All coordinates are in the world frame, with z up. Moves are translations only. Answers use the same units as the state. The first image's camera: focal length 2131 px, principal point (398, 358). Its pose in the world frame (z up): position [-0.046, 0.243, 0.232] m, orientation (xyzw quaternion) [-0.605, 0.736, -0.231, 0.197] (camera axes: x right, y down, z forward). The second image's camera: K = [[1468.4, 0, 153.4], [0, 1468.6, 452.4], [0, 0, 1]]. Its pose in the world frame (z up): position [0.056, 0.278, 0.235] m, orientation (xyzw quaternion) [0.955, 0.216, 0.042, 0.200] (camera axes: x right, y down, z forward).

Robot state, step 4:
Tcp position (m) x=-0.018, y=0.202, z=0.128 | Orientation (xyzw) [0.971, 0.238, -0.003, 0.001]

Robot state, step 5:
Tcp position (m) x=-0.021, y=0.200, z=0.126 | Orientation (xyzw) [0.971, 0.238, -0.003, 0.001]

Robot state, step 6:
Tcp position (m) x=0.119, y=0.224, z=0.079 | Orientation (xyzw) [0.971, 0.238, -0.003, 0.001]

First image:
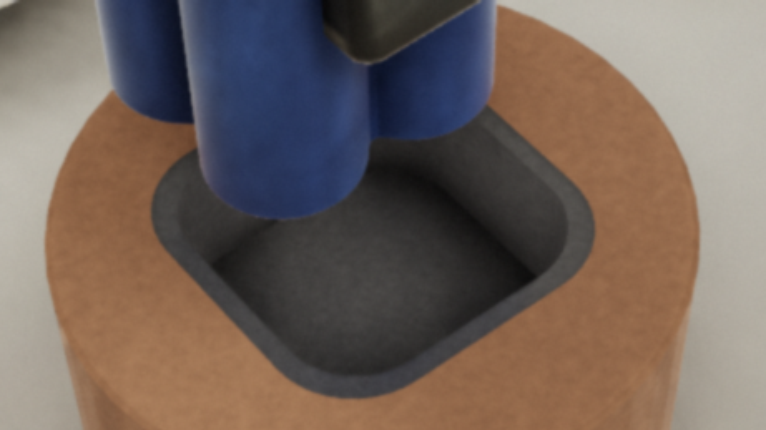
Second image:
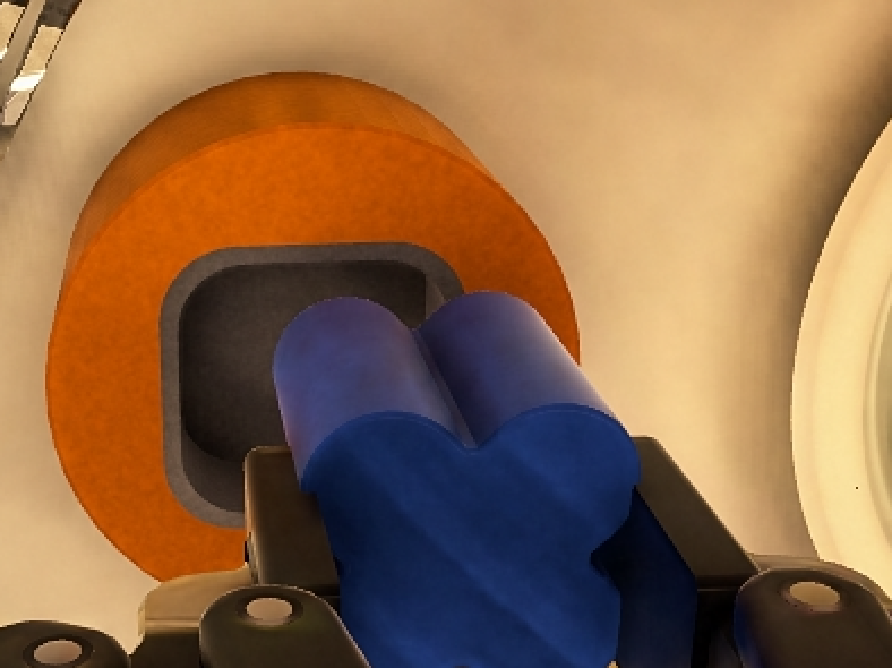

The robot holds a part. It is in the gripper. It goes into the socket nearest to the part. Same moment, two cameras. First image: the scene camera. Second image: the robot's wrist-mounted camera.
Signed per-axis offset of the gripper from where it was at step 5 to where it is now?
x=0.140, y=0.024, z=-0.047
